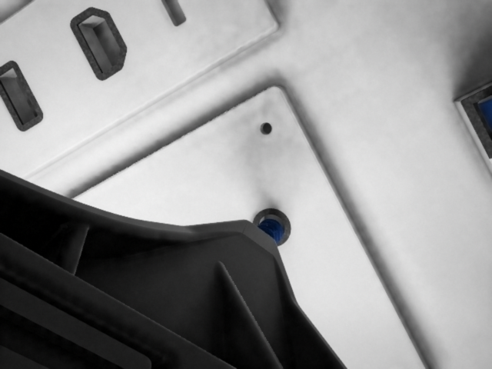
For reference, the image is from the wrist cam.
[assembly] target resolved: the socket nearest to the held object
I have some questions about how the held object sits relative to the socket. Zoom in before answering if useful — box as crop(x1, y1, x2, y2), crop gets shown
crop(210, 180, 310, 280)
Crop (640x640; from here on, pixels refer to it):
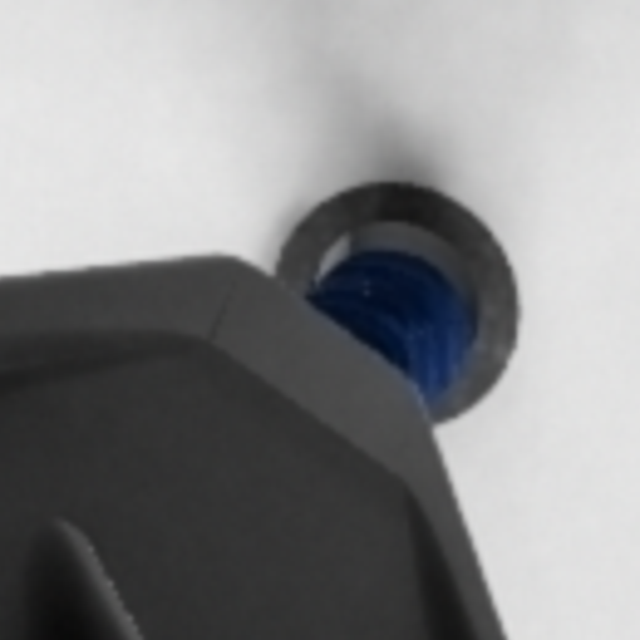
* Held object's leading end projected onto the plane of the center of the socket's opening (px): [403, 312]
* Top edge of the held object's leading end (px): [388, 246]
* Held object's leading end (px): [391, 325]
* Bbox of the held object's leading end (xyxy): [312, 246, 470, 402]
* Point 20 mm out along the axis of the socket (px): [305, 400]
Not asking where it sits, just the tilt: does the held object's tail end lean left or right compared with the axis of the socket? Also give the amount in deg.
Left, 4 degrees
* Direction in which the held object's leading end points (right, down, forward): [0.32, -0.25, 0.92]
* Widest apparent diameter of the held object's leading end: 166 px
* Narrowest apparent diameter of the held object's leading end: 149 px
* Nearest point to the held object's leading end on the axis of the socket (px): [381, 320]
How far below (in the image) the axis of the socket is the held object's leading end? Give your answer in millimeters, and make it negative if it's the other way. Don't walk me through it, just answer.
+0.2
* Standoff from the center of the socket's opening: 3.1 mm
